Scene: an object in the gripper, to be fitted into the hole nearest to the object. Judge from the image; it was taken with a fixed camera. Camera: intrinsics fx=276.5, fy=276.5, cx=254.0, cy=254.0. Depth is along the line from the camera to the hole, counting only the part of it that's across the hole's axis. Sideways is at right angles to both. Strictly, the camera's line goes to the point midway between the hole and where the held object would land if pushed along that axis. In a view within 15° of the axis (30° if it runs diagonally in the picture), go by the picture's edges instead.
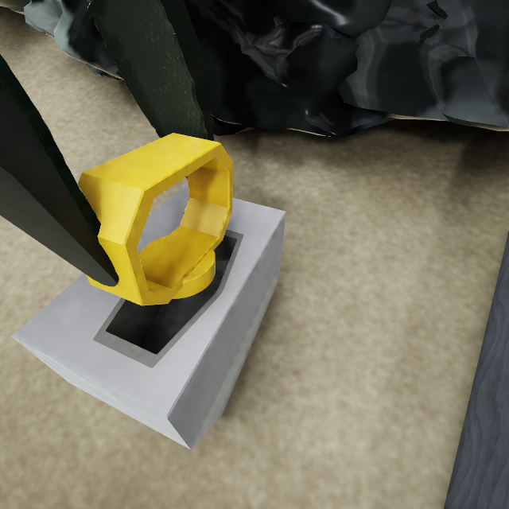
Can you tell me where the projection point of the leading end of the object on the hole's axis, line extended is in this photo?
x=179, y=271
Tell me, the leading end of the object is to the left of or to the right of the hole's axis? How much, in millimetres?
0 mm
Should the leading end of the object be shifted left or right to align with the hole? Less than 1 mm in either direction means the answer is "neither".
neither
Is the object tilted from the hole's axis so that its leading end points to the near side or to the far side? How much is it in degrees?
4° to the near side
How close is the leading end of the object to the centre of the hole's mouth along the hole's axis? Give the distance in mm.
4 mm
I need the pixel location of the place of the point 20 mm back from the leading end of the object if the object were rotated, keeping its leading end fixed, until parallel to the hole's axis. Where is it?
x=166, y=225
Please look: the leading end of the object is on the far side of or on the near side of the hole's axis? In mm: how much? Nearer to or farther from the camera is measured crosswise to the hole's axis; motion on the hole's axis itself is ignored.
0 mm
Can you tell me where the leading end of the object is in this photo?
x=179, y=271
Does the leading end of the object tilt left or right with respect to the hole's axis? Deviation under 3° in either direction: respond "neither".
Left
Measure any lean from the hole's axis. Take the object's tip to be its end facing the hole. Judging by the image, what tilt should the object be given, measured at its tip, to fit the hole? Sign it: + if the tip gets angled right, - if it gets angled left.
5°
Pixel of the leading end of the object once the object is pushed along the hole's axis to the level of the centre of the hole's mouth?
x=181, y=278
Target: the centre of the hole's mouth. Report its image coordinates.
x=181, y=278
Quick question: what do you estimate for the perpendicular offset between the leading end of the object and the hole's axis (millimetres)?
0
